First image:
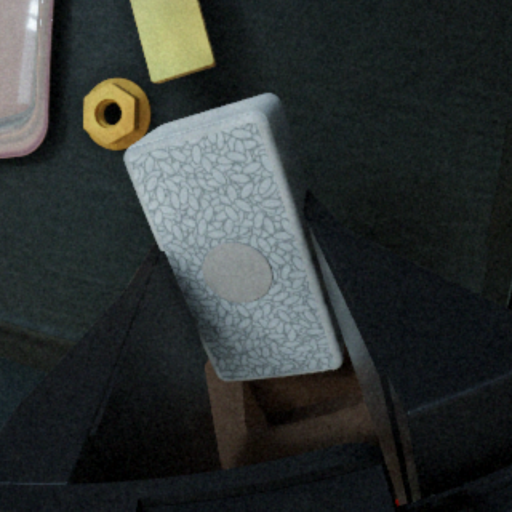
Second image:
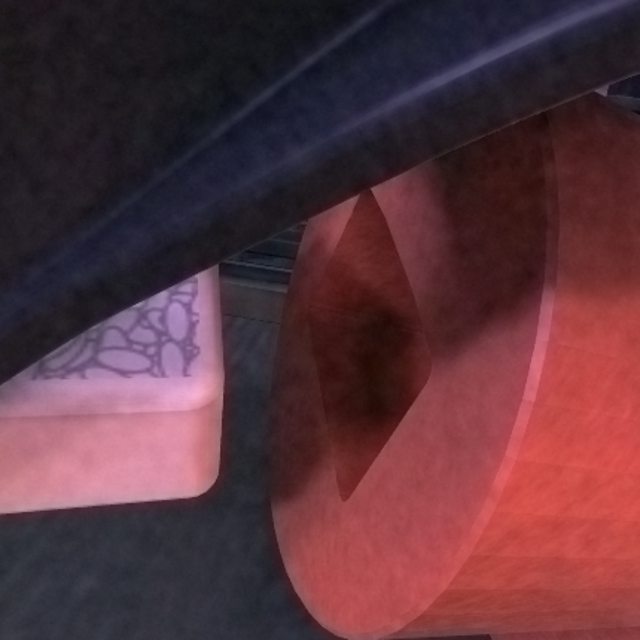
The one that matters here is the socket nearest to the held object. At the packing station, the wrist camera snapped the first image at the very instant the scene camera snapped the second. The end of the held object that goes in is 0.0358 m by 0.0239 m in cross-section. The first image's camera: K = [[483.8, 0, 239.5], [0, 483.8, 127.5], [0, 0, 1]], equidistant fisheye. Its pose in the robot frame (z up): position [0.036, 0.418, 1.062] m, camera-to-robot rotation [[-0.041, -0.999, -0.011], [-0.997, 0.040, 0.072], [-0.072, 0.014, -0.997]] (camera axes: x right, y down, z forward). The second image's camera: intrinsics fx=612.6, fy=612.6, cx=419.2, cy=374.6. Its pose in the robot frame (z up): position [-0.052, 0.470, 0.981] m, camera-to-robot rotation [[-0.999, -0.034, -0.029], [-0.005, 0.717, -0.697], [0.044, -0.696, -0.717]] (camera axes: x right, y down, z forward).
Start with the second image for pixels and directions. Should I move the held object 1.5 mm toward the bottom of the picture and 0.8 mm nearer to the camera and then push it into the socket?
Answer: No. That move goes the wrong way. Swing the held object's tail end 12° toward the top of the picture and 7° nearer to the camera, pivoting on its leading end. Twist it 12° anticlockwise, as seen from its tail end. Shift the held object 1.5 mm toward the top of the picture and 0.8 mm nearer to the camera. Then slide it straight in.
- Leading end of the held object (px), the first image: (286, 352)
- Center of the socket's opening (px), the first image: (300, 387)
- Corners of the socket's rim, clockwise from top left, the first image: (241, 369), (349, 342), (367, 403), (245, 432)
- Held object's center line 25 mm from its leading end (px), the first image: (259, 283)
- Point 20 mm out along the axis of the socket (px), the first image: (285, 351)
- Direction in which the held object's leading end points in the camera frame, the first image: [0.32, 0.93, 0.18]
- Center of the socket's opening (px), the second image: (356, 330)
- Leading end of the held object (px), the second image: (216, 314)
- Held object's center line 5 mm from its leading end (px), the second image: (169, 314)
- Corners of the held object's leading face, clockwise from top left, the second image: (212, 132), (229, 389), (221, 494), (209, 269)
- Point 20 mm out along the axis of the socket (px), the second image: (192, 295)
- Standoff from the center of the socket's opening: 16.9 mm
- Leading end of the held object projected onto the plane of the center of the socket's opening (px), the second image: (351, 342)
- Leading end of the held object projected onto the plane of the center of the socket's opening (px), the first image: (298, 383)
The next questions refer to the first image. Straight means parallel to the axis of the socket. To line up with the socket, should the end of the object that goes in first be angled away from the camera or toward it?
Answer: away
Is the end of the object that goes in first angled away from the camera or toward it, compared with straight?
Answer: toward
